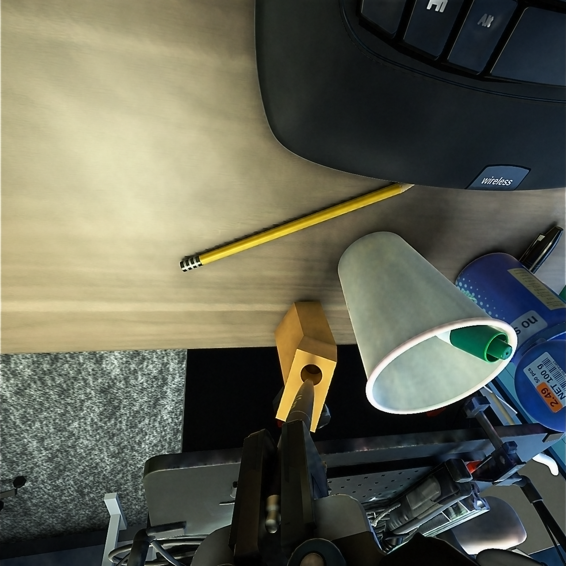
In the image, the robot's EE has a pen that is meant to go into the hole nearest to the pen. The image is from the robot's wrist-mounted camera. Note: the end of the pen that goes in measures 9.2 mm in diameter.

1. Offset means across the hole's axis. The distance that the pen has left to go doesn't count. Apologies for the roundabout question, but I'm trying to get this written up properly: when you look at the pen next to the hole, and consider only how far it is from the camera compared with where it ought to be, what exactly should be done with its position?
Move it closer to the camera
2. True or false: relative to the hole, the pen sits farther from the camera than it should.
True
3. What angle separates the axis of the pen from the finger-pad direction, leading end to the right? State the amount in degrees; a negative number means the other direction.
0.2
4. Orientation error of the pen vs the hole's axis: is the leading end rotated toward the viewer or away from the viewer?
away
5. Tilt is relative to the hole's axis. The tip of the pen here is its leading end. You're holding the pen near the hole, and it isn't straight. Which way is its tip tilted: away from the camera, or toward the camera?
away
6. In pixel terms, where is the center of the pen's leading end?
(308, 383)
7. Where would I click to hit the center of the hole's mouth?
(311, 375)
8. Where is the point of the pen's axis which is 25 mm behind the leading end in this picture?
(306, 393)
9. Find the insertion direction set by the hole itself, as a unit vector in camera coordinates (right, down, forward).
[0.15, -0.01, 0.99]
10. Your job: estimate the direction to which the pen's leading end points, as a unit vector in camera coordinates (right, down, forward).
[0.14, 0.05, 0.99]
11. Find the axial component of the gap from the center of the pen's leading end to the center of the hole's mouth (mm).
1
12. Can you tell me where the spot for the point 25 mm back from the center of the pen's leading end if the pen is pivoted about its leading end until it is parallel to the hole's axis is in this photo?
(305, 396)
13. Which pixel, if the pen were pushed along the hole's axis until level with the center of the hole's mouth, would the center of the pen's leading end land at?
(309, 382)
